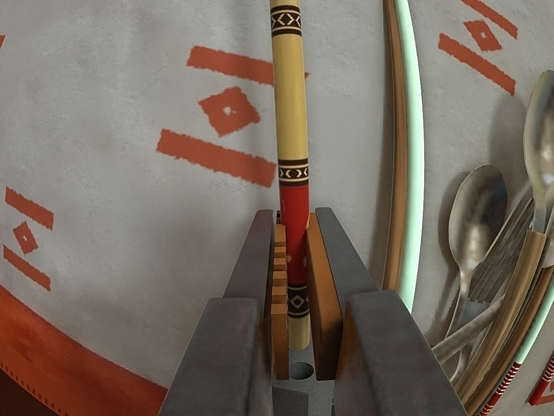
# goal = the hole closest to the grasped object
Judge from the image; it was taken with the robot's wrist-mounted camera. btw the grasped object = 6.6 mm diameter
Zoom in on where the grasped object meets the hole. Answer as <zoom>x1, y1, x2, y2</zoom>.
<zoom>230, 230, 410, 410</zoom>
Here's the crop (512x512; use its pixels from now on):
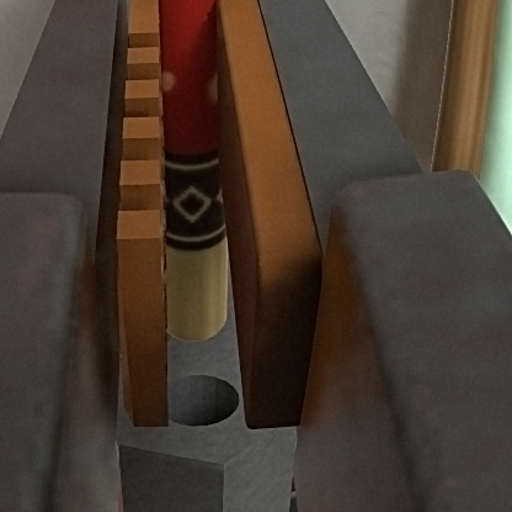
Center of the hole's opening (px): [197, 399]
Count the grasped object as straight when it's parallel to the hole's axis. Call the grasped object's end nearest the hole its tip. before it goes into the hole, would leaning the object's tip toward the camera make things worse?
no
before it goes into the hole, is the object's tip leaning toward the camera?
no
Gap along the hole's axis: 0.8 cm
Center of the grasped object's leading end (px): [193, 322]
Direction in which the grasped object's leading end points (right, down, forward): [0.05, 0.95, 0.30]
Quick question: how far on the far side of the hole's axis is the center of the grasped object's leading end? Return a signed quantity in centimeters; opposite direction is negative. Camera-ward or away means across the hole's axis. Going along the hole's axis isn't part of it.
+0.3
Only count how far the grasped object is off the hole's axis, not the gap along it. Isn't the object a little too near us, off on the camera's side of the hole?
No
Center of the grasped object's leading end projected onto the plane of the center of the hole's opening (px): [194, 381]
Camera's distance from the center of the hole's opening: 8.5 cm
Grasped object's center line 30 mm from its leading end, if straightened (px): [186, 37]
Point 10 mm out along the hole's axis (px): [196, 322]
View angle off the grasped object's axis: 45 degrees
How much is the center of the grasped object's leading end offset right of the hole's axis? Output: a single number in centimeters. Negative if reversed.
0.0
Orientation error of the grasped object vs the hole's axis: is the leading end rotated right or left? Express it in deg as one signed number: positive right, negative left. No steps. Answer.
0
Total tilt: 11 degrees
